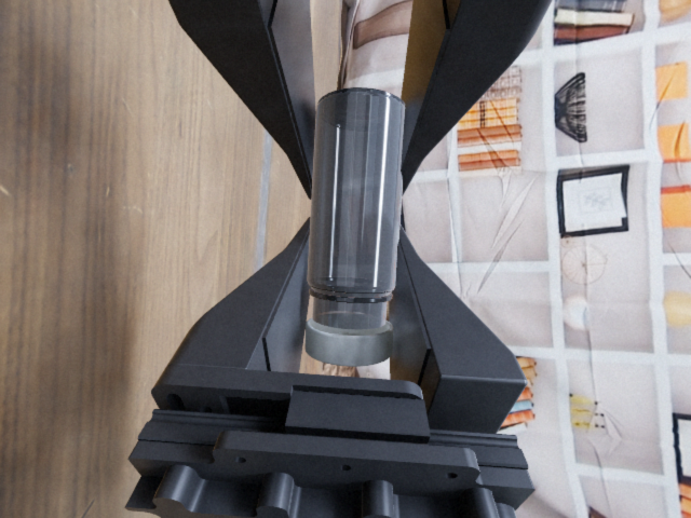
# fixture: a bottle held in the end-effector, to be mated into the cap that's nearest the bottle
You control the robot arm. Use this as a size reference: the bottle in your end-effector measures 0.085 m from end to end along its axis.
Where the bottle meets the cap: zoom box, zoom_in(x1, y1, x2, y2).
zoom_in(100, 30, 500, 430)
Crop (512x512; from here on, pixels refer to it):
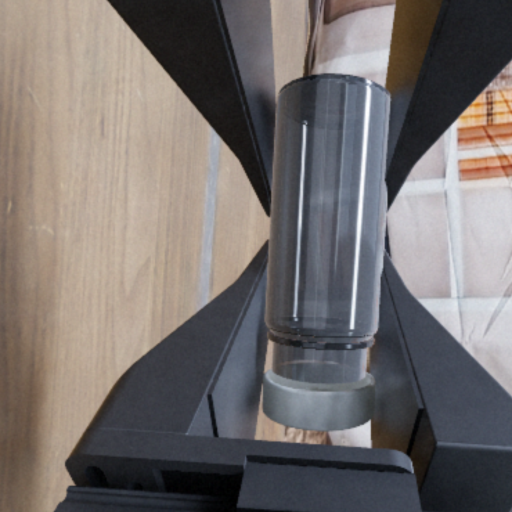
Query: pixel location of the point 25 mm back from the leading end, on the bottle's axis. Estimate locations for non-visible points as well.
[323, 293]
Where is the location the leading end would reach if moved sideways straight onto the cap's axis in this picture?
[319, 372]
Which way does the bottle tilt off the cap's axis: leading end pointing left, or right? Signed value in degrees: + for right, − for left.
-1
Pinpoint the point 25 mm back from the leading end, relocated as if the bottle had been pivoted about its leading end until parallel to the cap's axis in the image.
[321, 293]
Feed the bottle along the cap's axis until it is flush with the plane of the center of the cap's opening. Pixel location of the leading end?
[318, 373]
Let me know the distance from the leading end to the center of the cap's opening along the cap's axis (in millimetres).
1.1
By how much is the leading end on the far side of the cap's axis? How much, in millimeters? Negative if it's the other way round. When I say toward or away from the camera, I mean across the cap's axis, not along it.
+1.9
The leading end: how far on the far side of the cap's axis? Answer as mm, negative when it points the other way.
+1.9
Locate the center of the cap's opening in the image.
[319, 375]
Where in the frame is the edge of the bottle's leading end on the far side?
[319, 360]
